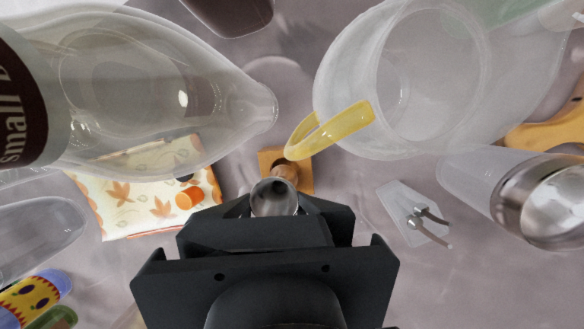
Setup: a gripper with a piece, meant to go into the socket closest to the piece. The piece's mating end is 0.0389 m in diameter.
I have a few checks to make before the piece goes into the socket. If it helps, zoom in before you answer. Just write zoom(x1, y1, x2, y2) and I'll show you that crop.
zoom(240, 120, 350, 230)
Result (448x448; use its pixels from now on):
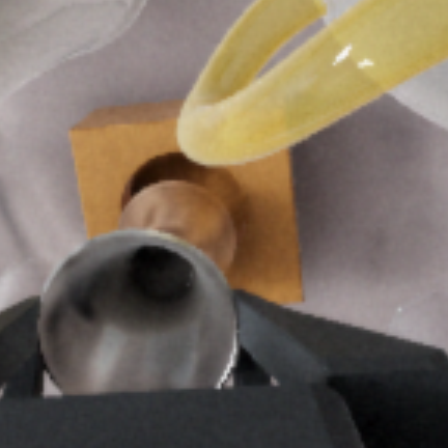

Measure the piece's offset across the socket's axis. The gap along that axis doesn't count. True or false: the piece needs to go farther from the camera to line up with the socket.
False

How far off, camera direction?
5.6 mm too far from the camera.

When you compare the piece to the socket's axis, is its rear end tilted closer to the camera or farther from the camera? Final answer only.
Closer

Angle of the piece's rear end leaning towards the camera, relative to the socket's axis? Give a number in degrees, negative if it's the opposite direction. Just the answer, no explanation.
8

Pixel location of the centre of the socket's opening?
(183, 213)

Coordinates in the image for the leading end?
(176, 239)

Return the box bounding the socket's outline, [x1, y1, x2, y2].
[120, 151, 247, 272]

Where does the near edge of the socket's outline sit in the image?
(204, 155)

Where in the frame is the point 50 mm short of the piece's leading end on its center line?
(158, 281)

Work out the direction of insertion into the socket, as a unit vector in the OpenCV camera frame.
[0.08, -0.28, 0.96]

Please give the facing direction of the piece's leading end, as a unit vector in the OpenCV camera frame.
[0.04, -0.14, 0.99]

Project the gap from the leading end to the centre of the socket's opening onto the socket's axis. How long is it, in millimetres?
Hard to tell from this far: probably 2 to 28 mm. A closer look would help.

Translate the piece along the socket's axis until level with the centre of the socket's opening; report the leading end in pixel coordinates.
(179, 228)

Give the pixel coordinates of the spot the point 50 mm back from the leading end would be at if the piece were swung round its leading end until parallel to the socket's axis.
(151, 306)

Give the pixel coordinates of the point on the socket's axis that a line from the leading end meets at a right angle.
(179, 223)
